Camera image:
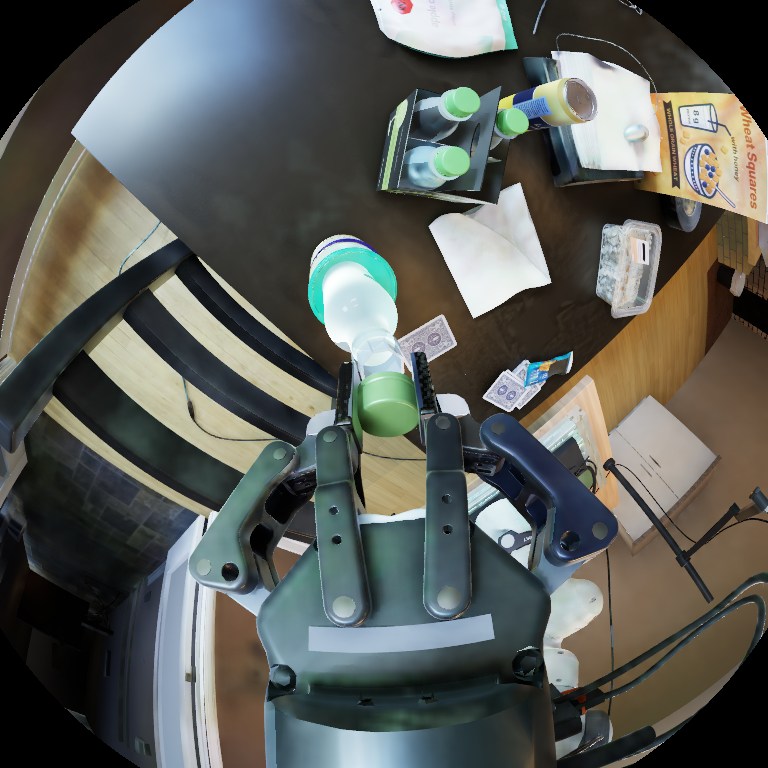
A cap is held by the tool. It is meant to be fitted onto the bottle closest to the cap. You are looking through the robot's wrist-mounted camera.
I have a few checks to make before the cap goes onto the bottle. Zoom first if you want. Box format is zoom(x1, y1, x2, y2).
zoom(340, 340, 460, 460)
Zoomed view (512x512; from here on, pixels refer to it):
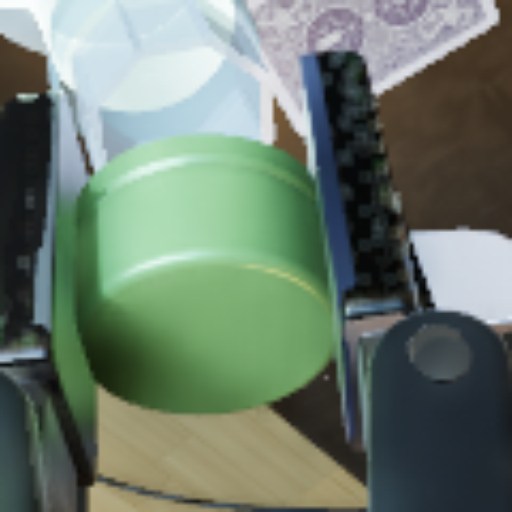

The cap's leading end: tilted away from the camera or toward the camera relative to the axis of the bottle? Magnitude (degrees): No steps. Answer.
10.5° toward

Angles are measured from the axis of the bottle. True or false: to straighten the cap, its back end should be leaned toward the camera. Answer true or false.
true

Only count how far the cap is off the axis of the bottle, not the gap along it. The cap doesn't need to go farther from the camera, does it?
No, it doesn't.

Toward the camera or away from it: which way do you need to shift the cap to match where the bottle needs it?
Toward

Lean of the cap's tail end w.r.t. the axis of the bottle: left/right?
Left

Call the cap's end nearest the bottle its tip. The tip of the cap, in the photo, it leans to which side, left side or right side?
right

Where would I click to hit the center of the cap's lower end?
[199, 223]

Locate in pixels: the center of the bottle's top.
[182, 123]

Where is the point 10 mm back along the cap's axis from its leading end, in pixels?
[204, 297]

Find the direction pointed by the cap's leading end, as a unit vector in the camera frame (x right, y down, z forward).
[-0.04, -0.73, 0.68]

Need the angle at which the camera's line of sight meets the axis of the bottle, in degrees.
32.4

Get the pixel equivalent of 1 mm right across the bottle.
9.0

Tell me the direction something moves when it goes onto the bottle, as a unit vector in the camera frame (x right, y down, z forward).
[-0.21, -0.53, 0.82]

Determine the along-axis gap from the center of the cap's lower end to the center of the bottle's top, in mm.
11.2

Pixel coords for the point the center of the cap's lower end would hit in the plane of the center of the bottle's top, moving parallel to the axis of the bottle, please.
[178, 169]

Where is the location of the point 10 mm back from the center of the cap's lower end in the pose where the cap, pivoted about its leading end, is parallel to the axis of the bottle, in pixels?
[221, 279]
